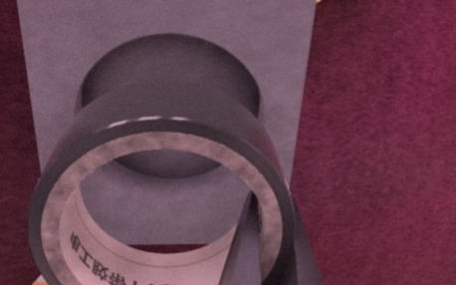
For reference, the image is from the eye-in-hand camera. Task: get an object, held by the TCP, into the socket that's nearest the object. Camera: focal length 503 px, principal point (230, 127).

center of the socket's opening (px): (171, 124)
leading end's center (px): (167, 185)
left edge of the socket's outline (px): (73, 120)
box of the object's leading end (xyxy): [50, 78, 279, 273]
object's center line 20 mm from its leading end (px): (164, 234)
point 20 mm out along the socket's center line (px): (170, 160)
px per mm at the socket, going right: 3.3
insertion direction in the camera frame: [-0.08, -0.48, 0.87]
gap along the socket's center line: 31 mm
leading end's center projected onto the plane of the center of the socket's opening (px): (170, 126)
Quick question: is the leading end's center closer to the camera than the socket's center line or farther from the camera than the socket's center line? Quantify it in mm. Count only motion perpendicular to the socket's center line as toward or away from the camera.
farther, 1 mm
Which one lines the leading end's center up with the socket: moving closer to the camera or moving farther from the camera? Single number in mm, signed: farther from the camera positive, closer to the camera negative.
-1
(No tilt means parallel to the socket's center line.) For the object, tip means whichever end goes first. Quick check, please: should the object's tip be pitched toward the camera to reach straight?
Yes
